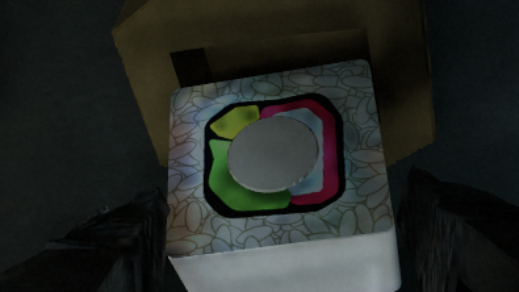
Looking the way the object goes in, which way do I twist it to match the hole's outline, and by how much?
Counterclockwise, 2°
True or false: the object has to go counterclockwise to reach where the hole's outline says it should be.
True.
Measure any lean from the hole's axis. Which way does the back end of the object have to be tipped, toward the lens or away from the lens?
Toward the lens
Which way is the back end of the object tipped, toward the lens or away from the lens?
Away from the lens
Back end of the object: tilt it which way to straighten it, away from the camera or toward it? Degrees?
Toward the camera, 12°
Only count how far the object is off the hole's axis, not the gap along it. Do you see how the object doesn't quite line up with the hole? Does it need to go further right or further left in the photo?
It needs to go further left.
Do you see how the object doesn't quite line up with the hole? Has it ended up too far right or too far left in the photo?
It's ended up too far right.
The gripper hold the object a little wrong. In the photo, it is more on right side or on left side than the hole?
Right side
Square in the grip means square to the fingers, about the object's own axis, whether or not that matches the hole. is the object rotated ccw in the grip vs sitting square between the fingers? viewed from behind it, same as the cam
yes
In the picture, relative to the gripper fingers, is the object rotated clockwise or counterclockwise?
It's rotated counterclockwise.
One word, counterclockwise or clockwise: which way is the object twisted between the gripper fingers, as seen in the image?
counterclockwise
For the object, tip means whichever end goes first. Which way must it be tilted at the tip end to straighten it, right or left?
right
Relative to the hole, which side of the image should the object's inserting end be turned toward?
Right
